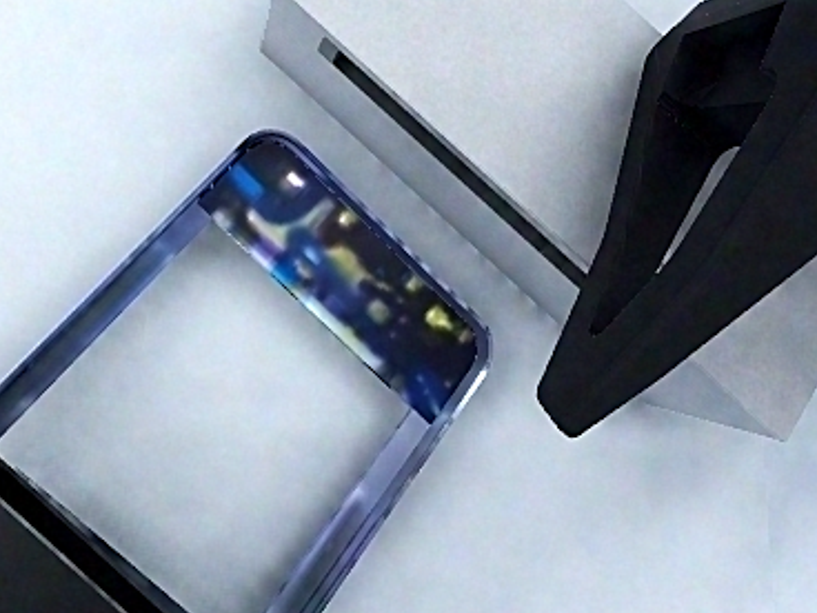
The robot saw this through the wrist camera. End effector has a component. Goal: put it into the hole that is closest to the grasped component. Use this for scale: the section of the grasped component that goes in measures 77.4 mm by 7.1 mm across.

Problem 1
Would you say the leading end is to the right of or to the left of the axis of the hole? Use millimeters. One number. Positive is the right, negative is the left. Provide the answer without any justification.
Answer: -8.0

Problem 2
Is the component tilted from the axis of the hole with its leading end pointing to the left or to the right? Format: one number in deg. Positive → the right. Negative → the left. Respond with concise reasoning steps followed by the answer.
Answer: Leading end at (386, 230)
50 mm back along its center line: (240, 406)
If it were straight, that would be at (240, 405)
The difference has a component of 1.3 px to the right
At about 4.78 px/mm, that's 1.3 / 4.78 = 0.3 mm
Its tail end leans asin(0.3 / 50) = 0° that way
Final answer: 0

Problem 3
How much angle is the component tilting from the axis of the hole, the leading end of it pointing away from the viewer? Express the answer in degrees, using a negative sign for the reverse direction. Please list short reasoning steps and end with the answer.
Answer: If it were straight, the component would be seen about 77° from end-on
It's seen about 72° from end-on
Its tail end leans 77 - 72 = 5° toward the viewer, so its leading end points away from the viewer
Final answer: +5

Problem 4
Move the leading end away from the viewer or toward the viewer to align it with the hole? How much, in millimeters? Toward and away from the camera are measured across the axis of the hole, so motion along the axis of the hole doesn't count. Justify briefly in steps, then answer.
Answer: Leading end at (386, 230), hole at (474, 183)
Gap along the axis ≈ 15.0 mm
Pushed straight in, it lands at (425, 184)
Its miss has a component of 31.2 px away from the viewer
Scale that way ≈ 1.46 px/mm
Offset = 31.2 / 1.46 = 21.4 mm
Final answer: Toward, 21.4 mm

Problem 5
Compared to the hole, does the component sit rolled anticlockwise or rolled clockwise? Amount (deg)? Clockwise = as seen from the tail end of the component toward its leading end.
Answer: Clockwise, 5°
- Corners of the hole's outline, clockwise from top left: (338, 49), (625, 310), (602, 309), (331, 62)
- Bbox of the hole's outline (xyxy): [331, 49, 625, 310]
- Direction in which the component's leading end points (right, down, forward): [0.64, -0.68, 0.36]
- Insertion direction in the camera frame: [0.65, -0.71, 0.28]
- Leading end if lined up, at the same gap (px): (430, 236)
